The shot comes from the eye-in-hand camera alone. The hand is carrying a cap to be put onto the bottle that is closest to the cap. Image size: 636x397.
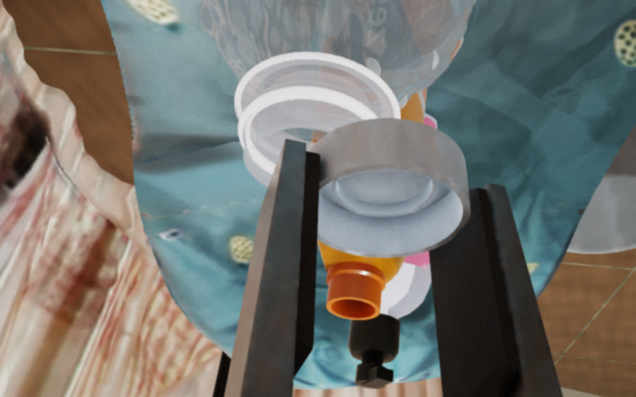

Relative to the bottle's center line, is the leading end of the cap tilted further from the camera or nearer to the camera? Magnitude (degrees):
further, 2 deg
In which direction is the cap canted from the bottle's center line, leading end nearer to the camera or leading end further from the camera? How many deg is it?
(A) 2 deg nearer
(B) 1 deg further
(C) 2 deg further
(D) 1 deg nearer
C
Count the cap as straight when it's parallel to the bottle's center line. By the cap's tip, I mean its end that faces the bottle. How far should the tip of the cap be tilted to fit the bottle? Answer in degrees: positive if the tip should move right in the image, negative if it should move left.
+4°
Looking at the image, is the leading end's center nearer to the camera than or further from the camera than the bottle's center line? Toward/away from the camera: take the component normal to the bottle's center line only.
nearer
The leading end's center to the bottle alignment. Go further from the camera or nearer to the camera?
further
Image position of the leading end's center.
(383, 168)
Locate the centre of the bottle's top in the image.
(308, 165)
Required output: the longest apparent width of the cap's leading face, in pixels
161 px
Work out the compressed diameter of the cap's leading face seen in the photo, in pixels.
98 px
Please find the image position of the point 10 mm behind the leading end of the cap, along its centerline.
(384, 207)
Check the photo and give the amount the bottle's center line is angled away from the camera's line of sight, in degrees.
54 deg
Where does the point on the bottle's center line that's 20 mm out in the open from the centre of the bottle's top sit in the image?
(295, 241)
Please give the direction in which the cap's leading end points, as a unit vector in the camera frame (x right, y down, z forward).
[0.05, -0.82, 0.57]
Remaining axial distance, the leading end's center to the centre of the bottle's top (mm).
3.5 mm
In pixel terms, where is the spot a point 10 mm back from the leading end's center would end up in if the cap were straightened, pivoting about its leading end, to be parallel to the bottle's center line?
(380, 208)
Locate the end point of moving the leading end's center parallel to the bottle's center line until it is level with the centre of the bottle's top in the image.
(384, 155)
